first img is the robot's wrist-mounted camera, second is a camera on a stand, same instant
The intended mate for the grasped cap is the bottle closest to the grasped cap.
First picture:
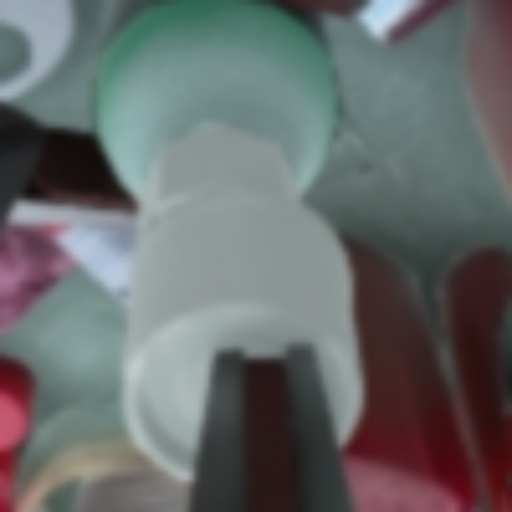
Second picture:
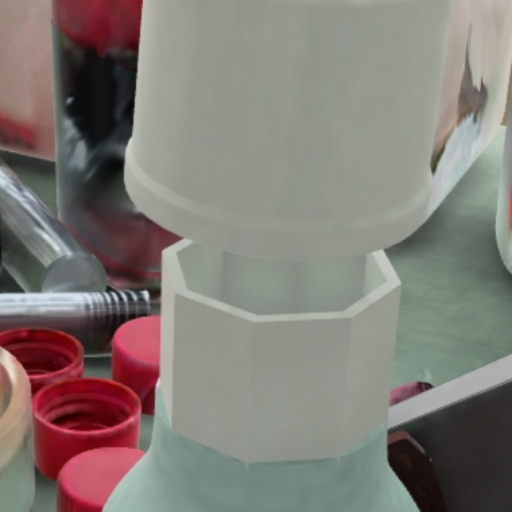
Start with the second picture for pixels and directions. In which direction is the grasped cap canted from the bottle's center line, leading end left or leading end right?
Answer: left

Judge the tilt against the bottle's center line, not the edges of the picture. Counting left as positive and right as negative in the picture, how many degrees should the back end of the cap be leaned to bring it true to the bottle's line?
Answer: 3°

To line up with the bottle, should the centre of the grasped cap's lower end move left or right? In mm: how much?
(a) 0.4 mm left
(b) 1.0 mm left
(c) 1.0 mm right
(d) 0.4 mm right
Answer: c

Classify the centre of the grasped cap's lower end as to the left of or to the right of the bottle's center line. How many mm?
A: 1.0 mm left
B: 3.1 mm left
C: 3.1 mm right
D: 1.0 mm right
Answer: A

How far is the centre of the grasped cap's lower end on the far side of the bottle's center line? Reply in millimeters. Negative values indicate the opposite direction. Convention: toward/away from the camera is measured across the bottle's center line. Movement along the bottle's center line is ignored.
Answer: -2.6

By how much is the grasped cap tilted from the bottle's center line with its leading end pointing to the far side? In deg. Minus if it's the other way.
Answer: 1

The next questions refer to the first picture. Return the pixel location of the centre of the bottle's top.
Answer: [222, 252]

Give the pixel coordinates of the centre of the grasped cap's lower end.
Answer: [240, 280]

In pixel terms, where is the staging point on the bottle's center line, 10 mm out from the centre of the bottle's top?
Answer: [224, 294]

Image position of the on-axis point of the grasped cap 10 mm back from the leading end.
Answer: [241, 322]

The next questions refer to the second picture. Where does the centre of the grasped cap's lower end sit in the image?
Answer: [275, 198]

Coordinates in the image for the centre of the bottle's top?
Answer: [280, 266]

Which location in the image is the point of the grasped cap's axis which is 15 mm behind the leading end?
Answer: [290, 59]

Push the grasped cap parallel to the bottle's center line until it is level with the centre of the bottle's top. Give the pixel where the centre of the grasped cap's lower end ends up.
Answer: [270, 276]

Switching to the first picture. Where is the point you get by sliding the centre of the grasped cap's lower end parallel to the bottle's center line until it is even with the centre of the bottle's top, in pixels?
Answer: [237, 243]
